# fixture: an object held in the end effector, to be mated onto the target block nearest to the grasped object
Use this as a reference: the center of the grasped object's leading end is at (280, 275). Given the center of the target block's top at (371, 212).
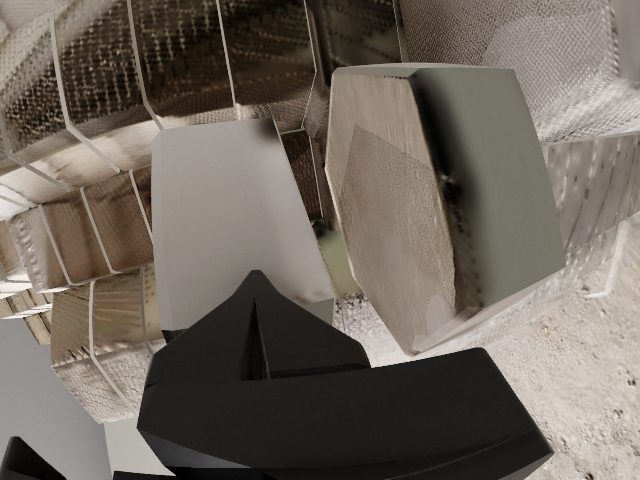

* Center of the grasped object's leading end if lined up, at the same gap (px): (272, 237)
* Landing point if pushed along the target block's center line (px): (369, 250)
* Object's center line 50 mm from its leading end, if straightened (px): (215, 292)

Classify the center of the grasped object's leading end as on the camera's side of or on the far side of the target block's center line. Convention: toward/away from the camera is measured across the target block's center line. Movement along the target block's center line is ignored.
Far side

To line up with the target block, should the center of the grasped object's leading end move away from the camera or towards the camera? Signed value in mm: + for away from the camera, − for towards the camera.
-26.9

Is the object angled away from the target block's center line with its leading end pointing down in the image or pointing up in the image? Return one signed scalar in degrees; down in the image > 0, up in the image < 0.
5

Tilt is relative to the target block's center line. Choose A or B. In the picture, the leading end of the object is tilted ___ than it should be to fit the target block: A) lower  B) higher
A

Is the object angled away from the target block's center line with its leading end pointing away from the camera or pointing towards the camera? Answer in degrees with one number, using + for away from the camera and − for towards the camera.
8

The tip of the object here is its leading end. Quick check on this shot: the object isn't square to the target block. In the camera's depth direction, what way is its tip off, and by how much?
Away from the camera, 8°
